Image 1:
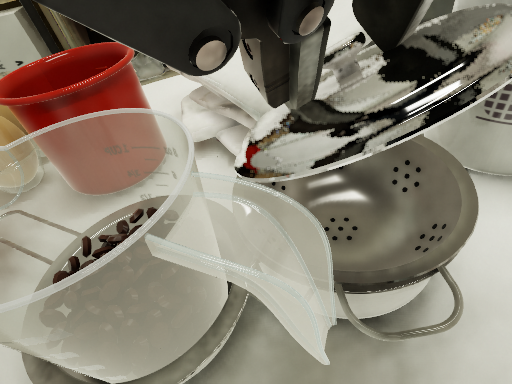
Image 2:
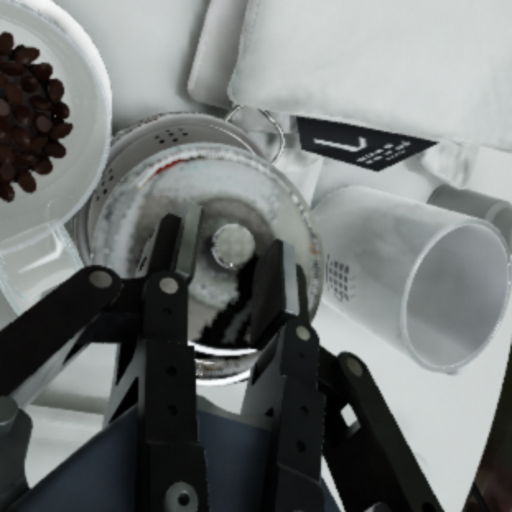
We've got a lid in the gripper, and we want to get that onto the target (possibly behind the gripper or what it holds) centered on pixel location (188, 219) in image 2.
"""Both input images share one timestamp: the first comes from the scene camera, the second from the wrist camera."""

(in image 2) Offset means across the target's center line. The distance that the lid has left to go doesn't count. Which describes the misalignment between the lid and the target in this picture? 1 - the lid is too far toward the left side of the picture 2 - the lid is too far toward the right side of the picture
1
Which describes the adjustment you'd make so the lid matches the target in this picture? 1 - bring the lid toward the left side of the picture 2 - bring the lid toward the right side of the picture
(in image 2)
2
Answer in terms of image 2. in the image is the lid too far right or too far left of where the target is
too far left
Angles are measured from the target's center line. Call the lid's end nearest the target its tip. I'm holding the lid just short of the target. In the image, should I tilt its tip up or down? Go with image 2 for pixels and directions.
Up
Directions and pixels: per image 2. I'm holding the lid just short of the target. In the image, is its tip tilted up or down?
Down
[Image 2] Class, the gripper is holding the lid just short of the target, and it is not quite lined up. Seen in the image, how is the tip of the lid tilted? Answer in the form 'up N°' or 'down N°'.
down 27.9°
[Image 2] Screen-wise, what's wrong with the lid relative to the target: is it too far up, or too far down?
It's too far down on the screen.
